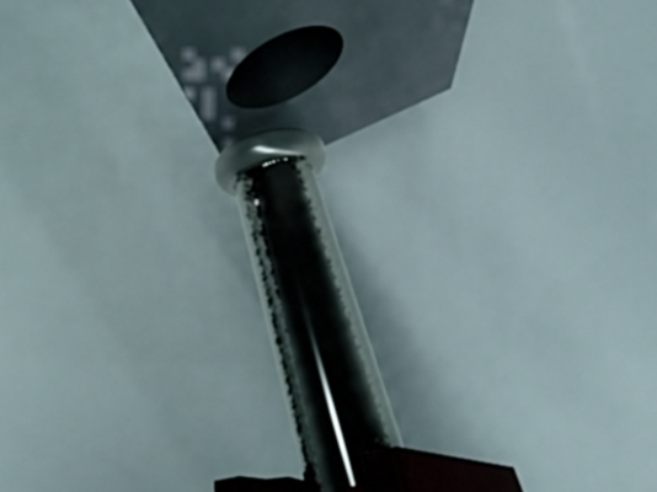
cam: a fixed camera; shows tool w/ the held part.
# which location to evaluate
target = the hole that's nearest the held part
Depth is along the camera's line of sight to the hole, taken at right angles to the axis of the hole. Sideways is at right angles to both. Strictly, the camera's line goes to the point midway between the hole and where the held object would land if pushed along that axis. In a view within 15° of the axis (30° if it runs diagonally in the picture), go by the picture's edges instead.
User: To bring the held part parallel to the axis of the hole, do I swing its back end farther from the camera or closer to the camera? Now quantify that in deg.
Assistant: 4° farther
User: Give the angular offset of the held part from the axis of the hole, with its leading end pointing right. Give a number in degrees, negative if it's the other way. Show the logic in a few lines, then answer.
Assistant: Leading end at (266, 155)
30 mm back along its center line: (325, 364)
If it were straight, that would be at (365, 354)
The difference has a component of 39.1 px left
At about 8.08 px/mm, that's 39.1 / 8.08 = 4.8 mm
Its back end leans asin(4.8 / 30) = 9° that way, so its leading end points right
=> 9
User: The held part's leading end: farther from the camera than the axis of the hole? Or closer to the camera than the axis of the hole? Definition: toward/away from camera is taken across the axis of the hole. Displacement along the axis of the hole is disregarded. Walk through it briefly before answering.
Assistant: Leading end at (266, 155), hole at (284, 70)
Gap along the axis ≈ 7.4 mm
Pushed straight in, it lands at (247, 115)
Its miss has a component of 23.1 px farther from the camera
Scale that way ≈ 3.18 px/mm
Offset = 23.1 / 3.18 = 7.3 mm
=> Farther
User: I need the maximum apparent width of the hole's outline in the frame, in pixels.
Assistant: 129
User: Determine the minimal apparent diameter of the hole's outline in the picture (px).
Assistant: 62
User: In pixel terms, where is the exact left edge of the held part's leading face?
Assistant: (215, 172)
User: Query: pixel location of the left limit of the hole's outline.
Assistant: (228, 99)
